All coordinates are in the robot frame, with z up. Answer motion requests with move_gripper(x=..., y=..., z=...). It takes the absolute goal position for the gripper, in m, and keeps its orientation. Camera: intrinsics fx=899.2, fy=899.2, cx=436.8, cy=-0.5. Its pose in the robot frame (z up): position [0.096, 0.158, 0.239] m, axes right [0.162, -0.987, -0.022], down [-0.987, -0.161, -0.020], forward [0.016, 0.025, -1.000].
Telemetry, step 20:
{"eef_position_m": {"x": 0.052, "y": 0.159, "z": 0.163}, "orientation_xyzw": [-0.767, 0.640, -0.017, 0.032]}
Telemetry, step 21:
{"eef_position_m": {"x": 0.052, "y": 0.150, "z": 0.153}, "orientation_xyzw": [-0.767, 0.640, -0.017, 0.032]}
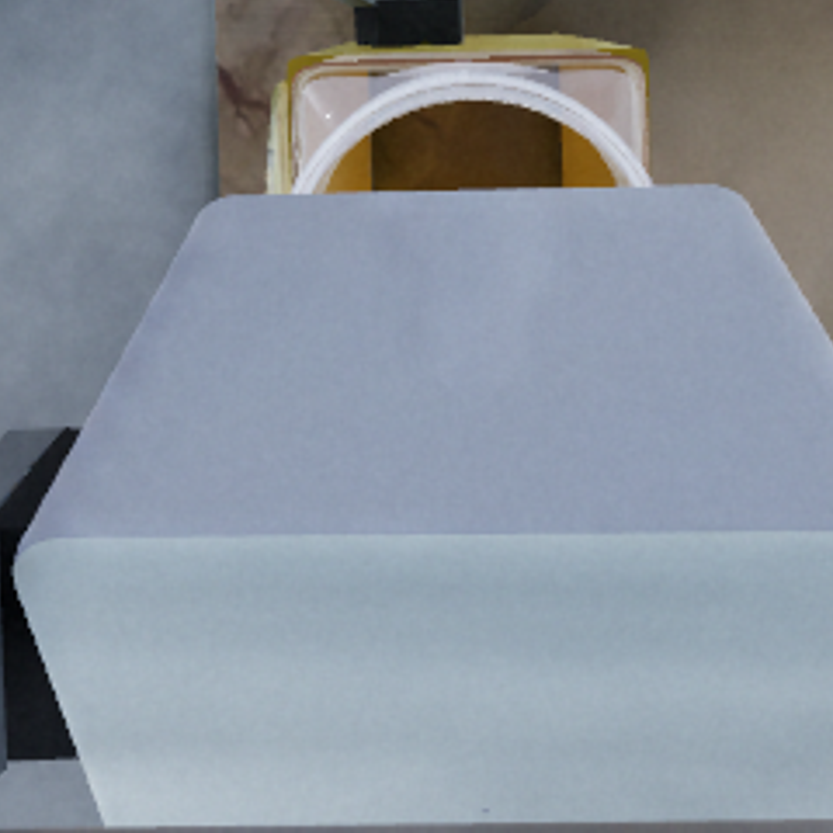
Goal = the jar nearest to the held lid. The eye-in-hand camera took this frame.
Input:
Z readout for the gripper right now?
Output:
0.153 m

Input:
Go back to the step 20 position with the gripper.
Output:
move_gripper(x=0.052, y=0.159, z=0.163)

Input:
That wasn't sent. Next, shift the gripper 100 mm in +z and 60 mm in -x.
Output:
move_gripper(x=-0.008, y=0.150, z=0.253)
